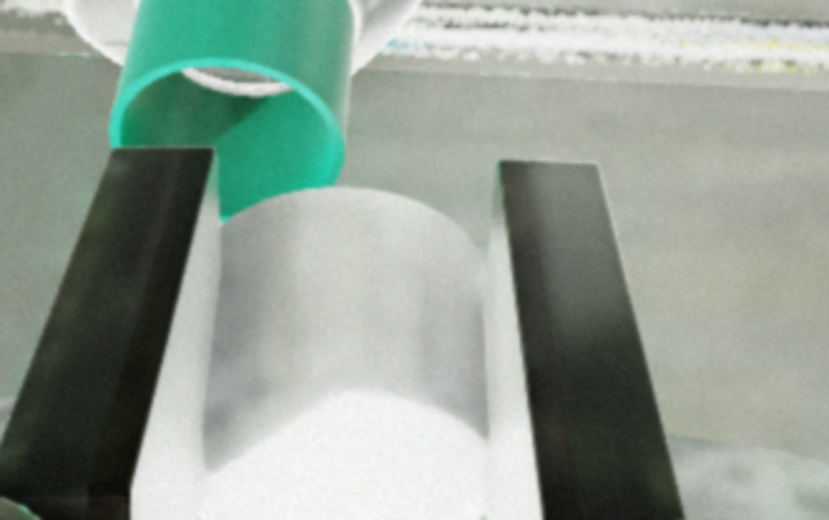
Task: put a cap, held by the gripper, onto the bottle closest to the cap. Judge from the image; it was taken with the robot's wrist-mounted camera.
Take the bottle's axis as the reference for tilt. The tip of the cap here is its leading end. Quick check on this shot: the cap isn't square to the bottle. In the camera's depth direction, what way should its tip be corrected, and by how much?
Toward the camera, 2°
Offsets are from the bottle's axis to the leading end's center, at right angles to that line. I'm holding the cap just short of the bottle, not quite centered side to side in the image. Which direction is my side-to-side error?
Rightward.
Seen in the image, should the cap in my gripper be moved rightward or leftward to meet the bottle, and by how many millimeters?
Leftward, 10.5 mm
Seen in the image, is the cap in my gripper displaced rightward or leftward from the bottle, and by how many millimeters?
Rightward, 10.5 mm
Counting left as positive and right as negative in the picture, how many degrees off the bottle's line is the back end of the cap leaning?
-4°
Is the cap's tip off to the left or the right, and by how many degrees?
The left, 4°
